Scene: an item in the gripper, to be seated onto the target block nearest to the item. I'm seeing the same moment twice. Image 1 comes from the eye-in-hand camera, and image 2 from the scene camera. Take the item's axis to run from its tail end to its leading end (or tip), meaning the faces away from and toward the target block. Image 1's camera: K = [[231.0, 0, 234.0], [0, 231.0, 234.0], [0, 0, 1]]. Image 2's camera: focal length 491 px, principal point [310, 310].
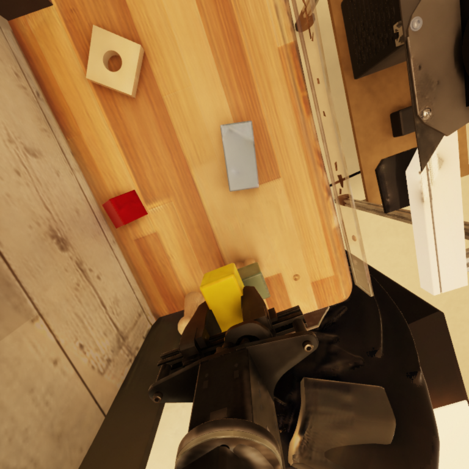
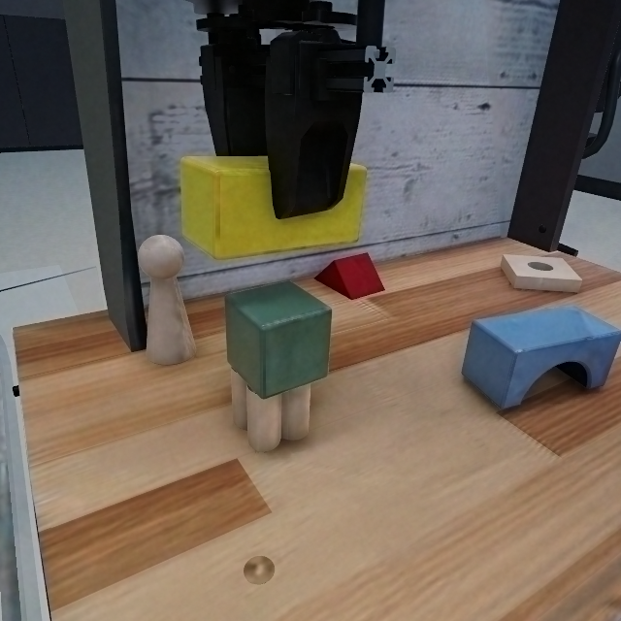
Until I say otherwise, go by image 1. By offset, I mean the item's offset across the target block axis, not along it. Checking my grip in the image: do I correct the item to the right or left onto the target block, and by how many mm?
Right, 19.5 mm
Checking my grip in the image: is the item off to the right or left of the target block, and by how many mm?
Left, 19.5 mm
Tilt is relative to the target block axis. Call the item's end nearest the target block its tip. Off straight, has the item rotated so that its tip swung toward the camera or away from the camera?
Away from the camera
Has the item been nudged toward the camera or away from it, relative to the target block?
Toward it
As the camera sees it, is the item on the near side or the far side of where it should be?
the near side
